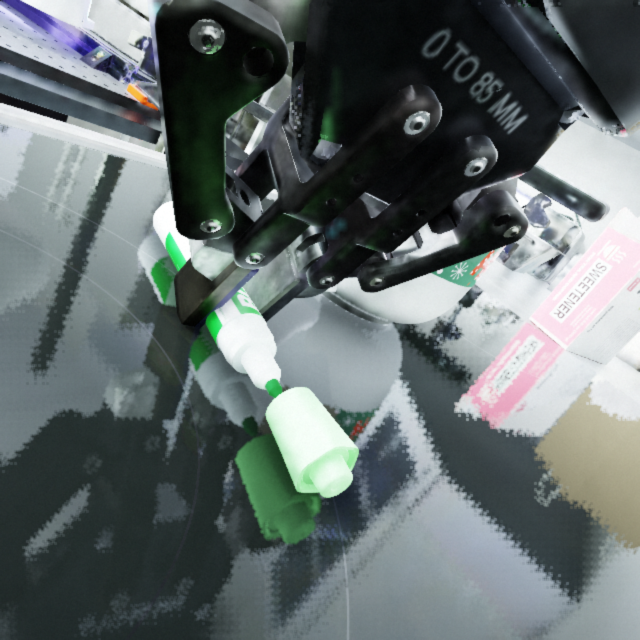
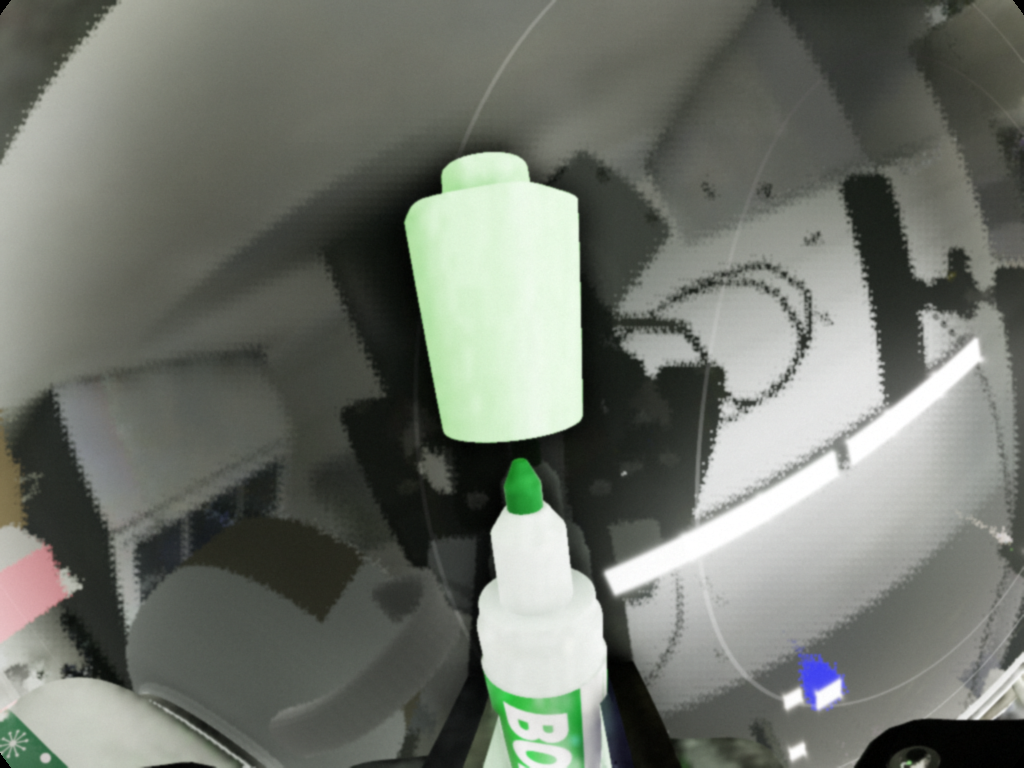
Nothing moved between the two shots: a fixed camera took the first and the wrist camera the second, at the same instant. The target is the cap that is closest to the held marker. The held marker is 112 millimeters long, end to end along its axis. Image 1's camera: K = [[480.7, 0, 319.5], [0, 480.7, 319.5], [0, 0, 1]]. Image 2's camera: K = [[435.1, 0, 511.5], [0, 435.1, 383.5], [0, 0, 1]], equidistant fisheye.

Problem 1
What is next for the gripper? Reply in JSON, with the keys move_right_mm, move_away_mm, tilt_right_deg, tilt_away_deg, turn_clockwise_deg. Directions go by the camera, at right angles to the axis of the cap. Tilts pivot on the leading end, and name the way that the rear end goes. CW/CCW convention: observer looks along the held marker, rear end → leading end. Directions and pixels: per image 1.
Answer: {"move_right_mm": 1.3, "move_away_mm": -0.9, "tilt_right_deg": 0, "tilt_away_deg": 1, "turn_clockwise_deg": 0}
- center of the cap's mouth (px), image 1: (289, 406)
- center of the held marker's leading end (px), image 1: (279, 398)
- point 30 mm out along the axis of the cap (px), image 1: (250, 341)
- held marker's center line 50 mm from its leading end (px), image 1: (221, 300)
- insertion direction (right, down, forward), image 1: [0.47, 0.60, -0.65]
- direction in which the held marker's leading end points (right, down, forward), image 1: [0.47, 0.60, -0.64]
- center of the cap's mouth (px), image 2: (512, 421)
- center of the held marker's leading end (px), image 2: (519, 459)
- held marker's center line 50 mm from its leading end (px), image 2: (553, 729)
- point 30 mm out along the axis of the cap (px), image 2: (537, 634)
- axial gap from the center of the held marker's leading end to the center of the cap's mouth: 4.9 mm
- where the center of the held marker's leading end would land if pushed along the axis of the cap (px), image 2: (514, 418)
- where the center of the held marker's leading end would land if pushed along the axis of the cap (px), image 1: (286, 410)
